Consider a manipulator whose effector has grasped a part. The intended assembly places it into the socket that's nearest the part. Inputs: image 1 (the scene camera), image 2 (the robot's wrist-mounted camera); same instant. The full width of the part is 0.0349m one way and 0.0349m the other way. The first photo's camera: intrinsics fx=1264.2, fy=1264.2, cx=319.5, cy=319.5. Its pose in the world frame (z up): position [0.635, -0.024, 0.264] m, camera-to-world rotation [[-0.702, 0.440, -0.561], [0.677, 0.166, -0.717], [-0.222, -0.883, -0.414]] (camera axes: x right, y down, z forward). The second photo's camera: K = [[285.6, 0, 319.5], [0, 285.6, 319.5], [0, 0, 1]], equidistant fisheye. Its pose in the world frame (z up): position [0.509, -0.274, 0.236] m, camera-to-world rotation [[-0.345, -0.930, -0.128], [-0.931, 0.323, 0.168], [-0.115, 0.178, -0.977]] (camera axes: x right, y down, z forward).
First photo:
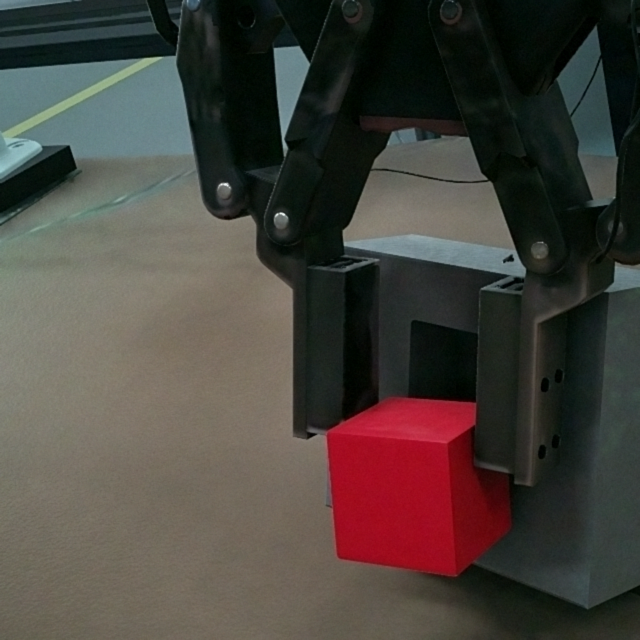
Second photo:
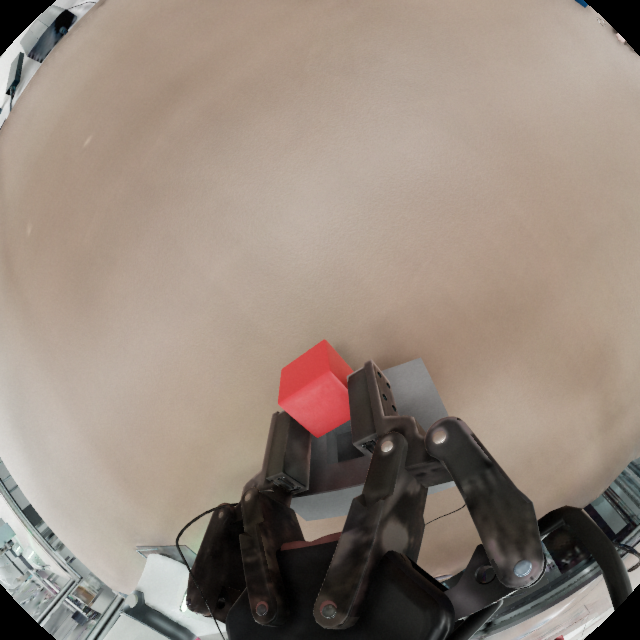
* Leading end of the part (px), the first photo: (450,461)
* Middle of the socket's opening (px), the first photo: (457,395)
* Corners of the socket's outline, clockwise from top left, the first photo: (410,318), (514,341), (507,477), (406,444)
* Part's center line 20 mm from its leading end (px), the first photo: (416,484)
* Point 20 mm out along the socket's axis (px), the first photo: (408,408)
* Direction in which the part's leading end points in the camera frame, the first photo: [0.52, -0.21, 0.83]
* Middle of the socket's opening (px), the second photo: (356,431)
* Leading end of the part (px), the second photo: (338,406)
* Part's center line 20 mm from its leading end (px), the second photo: (318,385)
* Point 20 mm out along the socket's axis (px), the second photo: (345,410)
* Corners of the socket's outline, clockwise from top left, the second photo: (325,416), (381,400), (393,448), (327,464)
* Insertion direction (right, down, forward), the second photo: [0.36, 0.82, 0.44]
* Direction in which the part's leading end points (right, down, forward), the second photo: [0.61, 0.72, 0.34]
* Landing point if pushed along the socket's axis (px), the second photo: (343,415)
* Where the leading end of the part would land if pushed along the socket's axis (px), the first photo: (474,454)
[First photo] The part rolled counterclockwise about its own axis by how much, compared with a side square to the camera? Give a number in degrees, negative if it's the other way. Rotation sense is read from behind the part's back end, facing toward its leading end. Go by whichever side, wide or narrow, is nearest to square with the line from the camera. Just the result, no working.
-36
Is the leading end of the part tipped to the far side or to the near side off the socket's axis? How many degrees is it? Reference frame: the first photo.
Far side, 14°
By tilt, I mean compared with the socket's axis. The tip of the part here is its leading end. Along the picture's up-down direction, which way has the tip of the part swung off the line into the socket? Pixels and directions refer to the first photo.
Upward
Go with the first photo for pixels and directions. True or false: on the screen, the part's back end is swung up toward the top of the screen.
False
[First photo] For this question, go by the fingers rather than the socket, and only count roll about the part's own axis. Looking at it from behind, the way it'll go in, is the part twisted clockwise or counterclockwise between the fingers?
counterclockwise
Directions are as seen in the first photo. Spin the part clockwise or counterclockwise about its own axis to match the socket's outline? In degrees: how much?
Clockwise, 5°
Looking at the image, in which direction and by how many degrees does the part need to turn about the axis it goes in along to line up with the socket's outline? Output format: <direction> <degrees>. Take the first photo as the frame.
clockwise 5
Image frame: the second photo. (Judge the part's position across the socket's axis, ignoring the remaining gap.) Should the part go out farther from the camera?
No
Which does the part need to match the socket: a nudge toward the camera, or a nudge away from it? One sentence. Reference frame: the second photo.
It needs a nudge toward the camera.
